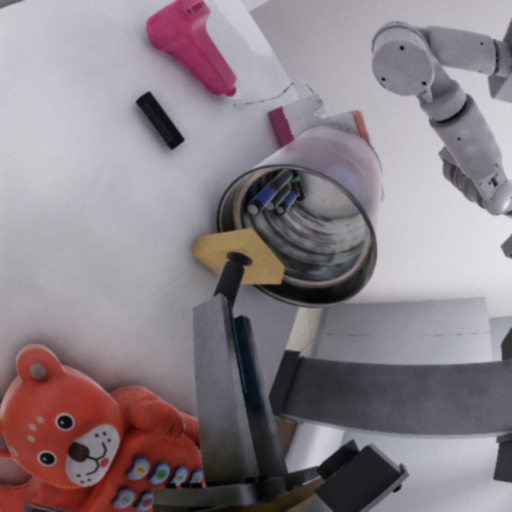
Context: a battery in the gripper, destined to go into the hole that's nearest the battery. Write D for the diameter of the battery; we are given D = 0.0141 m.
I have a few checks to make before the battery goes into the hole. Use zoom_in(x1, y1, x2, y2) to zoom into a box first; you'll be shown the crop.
zoom_in(210, 220, 310, 320)
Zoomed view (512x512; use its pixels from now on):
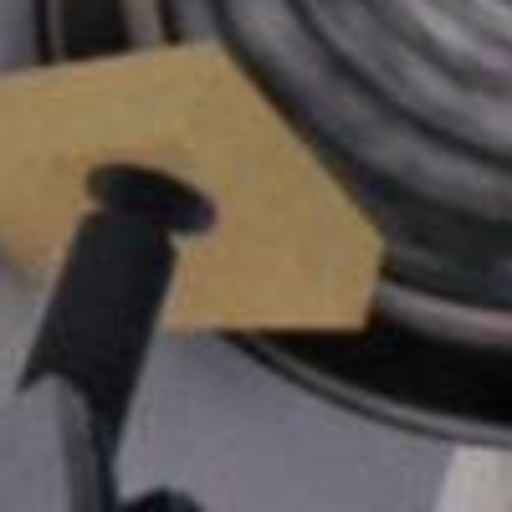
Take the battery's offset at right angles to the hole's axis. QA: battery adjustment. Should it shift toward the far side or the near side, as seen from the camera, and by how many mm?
Far side, 7.6 mm
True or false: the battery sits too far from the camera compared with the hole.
False
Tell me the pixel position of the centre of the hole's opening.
(150, 201)
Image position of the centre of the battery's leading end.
(127, 233)
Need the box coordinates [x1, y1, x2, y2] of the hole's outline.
[95, 169, 205, 230]
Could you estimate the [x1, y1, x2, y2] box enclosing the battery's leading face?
[77, 200, 178, 264]
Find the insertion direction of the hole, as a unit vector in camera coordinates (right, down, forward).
[0.26, -0.84, 0.47]
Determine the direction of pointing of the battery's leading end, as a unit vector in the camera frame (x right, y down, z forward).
[0.23, -0.77, 0.59]
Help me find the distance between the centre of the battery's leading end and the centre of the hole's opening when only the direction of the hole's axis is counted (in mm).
9.1 mm
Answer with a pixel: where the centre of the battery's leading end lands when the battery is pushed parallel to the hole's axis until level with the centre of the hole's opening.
(148, 173)
